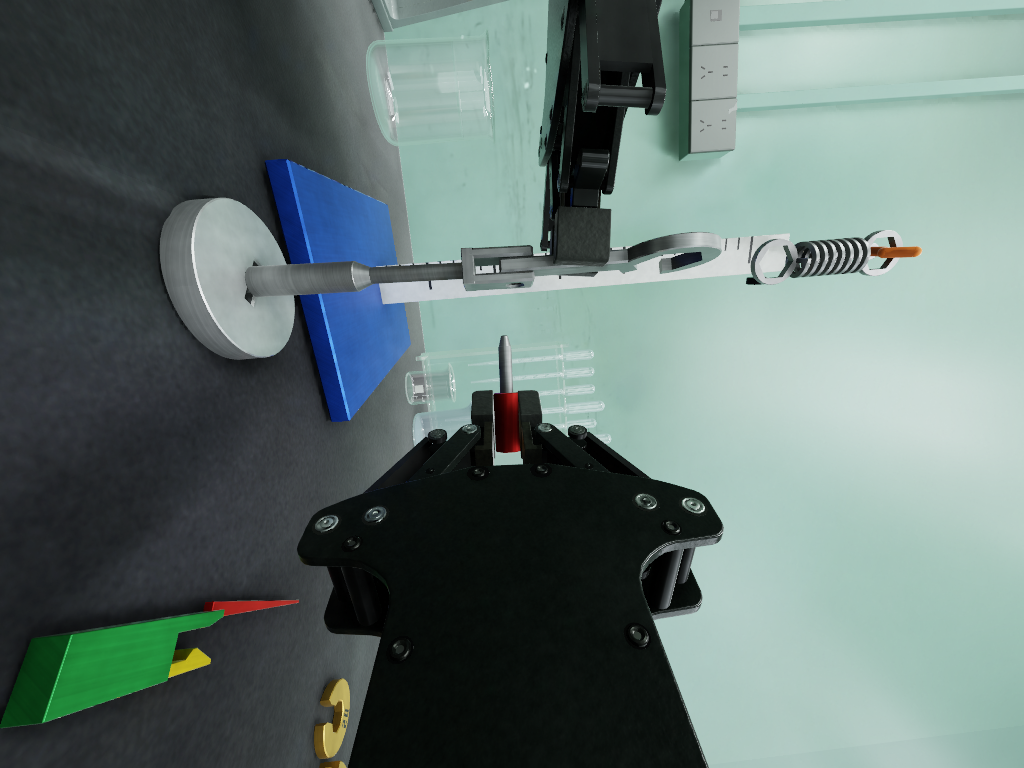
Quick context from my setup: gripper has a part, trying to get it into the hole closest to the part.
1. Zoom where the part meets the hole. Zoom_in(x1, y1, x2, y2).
zoom_in(420, 230, 600, 410)
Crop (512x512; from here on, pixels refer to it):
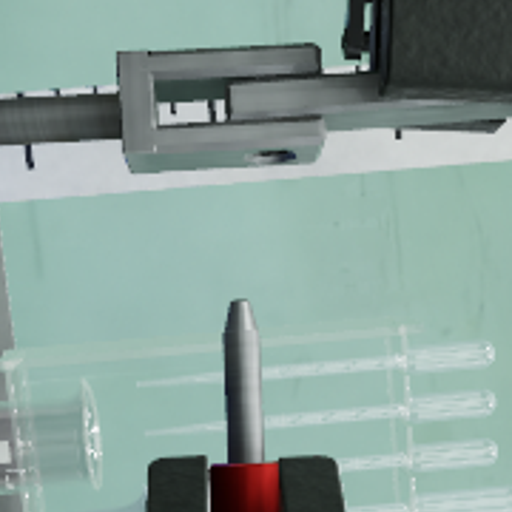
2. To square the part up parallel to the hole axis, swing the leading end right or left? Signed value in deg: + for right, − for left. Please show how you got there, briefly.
Leading end at [239, 300]
20 mm back along its center line: [246, 450]
If it were straight, that would be at [249, 449]
The difference has a component of 3.0 px left
At about 7.48 px/mm, that's 3.0 / 7.48 = 0.4 mm
Its back end leans asin(0.4 / 20) = 1° that way, so its leading end points right
So: -1
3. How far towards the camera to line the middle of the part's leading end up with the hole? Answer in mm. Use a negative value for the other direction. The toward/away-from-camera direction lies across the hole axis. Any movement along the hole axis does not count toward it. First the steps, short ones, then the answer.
Leading end at [239, 300], hole at [270, 156]
Gap along the axis ≈ 18.5 mm
Pushed straight in, it lands at [231, 161]
Its miss has a component of 2.5 px away from the camera
Scale that way ≈ 1.84 px/mm
Offset = 2.5 / 1.84 = 1.4 mm
So: +1.4
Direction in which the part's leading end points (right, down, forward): [-0.04, -1.00, 0.00]
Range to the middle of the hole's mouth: 14.8 cm
